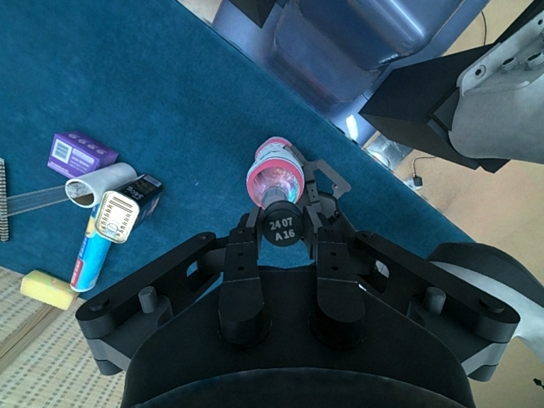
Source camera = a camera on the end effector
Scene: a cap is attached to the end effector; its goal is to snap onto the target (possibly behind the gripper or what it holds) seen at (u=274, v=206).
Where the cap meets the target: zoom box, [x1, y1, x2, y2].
[240, 160, 340, 260]
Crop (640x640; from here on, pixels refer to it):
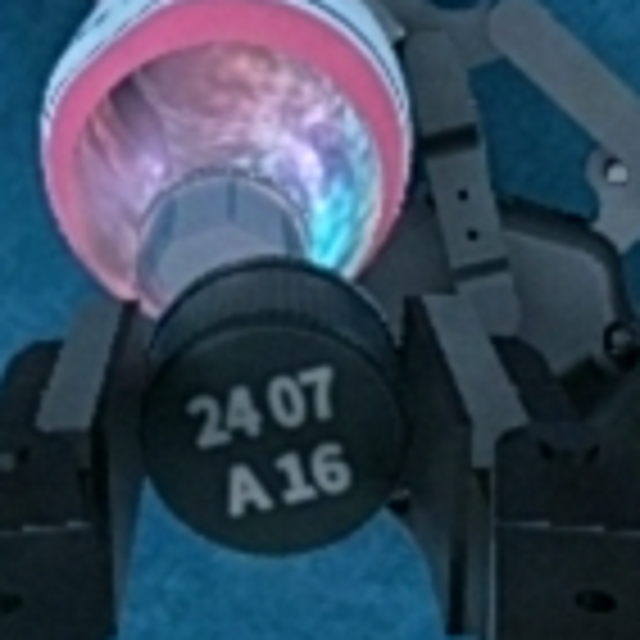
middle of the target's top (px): (223, 297)
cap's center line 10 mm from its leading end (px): (273, 409)
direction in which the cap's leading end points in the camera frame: [0.03, -0.34, 0.94]
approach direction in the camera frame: [0.02, -0.45, 0.89]
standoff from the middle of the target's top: 30.0 mm
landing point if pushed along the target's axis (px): (265, 266)
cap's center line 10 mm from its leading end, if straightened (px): (273, 418)
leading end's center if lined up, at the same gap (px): (222, 408)
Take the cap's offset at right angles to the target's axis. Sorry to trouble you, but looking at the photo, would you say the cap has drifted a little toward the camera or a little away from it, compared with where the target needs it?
toward
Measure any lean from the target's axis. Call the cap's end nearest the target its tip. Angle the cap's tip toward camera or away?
toward
